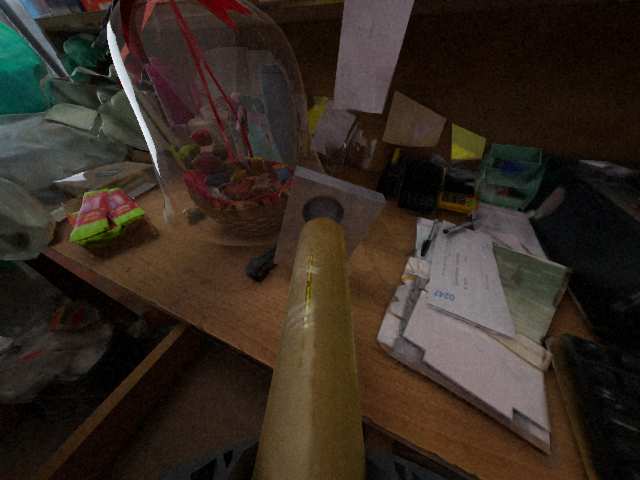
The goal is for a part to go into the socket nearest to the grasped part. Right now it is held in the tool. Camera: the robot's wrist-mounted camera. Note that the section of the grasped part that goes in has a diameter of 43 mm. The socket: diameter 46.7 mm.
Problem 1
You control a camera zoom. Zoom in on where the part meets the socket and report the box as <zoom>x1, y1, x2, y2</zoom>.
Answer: <zoom>170, 100, 500, 430</zoom>
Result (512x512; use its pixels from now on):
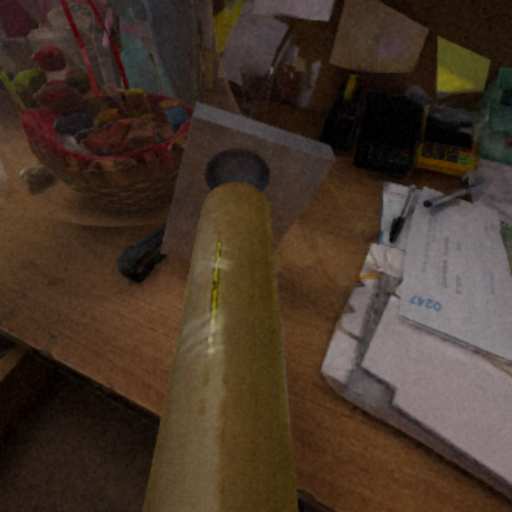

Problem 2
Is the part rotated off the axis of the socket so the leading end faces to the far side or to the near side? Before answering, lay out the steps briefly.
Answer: Leading end at (236, 208)
50 mm back along its center line: (233, 270)
If it were straight, that would be at (233, 274)
The difference has a component of 3.7 px to the near side
At about 1.14 px/mm, that's 3.7 / 1.14 = 3.2 mm
Its rear end leans asin(3.2 / 50) = 4° that way, so its leading end points to the far side
So: far side

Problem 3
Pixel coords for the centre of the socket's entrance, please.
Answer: (237, 176)

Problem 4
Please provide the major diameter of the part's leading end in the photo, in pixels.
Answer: 63 px

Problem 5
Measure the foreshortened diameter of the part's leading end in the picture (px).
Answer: 49 px

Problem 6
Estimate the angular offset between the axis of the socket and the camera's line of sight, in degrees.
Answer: 36 degrees

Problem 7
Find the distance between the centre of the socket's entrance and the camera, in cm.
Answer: 21.2 cm

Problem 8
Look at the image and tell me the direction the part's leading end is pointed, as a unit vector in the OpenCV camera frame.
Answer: [0.04, -0.65, 0.76]

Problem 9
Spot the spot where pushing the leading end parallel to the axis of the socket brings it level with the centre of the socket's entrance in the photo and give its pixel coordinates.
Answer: (237, 175)
